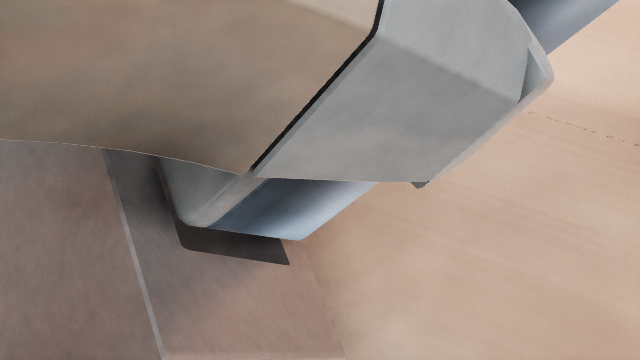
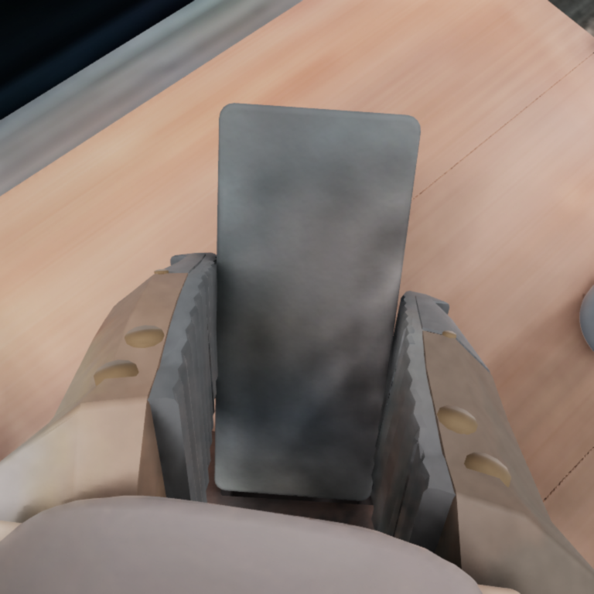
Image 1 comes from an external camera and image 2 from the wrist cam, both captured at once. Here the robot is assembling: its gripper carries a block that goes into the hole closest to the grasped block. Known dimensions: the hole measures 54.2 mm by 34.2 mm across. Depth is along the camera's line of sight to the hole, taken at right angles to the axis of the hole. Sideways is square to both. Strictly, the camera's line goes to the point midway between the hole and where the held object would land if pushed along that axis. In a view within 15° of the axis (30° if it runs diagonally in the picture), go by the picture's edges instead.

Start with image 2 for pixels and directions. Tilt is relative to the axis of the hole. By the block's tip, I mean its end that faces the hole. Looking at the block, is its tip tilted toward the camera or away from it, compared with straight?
away

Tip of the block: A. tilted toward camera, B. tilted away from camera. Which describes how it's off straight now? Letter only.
B

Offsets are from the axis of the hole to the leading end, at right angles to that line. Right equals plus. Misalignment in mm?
-2.3 mm

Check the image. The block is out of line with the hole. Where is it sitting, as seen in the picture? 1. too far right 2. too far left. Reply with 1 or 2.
2

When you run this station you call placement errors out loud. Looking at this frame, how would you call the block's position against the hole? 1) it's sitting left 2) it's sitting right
1

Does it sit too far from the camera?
No.
